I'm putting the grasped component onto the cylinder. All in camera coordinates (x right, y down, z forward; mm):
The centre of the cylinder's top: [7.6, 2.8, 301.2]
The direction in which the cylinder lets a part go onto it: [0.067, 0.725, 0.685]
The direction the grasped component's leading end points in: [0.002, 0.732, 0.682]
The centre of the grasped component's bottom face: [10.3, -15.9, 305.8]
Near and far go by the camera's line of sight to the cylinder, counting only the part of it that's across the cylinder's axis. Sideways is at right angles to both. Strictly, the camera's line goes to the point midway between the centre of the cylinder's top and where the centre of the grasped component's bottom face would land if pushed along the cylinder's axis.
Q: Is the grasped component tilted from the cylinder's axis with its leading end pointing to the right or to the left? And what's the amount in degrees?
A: left, 4 degrees
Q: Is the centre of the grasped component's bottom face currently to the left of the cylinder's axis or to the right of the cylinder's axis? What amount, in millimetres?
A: right, 4 mm
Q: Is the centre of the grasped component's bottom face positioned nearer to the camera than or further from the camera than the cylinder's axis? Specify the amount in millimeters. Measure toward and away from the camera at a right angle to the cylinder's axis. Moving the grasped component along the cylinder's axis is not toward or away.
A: further, 16 mm
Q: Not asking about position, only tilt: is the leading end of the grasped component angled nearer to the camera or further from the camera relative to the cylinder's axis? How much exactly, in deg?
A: 0 degrees
